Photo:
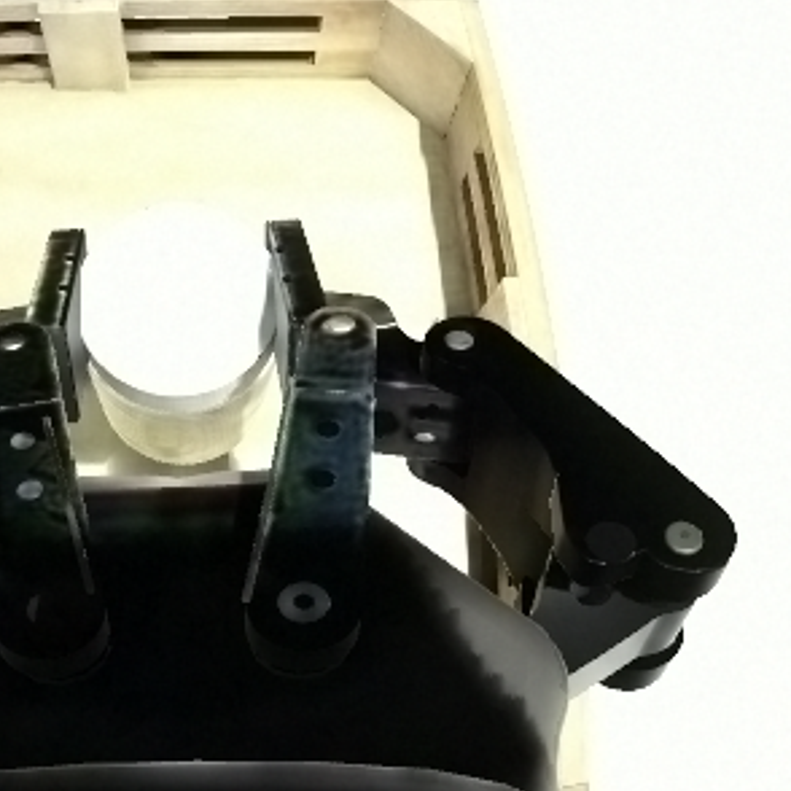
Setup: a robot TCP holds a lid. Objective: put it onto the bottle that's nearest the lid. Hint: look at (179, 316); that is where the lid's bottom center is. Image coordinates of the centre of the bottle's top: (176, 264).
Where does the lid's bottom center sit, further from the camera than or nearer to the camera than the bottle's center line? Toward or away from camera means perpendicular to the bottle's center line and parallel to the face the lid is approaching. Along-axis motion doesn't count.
nearer

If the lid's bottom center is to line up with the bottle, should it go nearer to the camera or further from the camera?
further

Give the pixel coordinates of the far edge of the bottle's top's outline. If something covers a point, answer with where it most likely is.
(170, 200)

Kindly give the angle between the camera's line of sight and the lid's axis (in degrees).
21°

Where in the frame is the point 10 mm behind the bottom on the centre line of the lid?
(177, 297)

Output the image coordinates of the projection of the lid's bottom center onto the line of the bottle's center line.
(172, 225)

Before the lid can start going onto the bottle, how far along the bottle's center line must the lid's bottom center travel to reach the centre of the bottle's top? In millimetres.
19 mm

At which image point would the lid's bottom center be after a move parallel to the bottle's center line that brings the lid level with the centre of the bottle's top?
(182, 348)
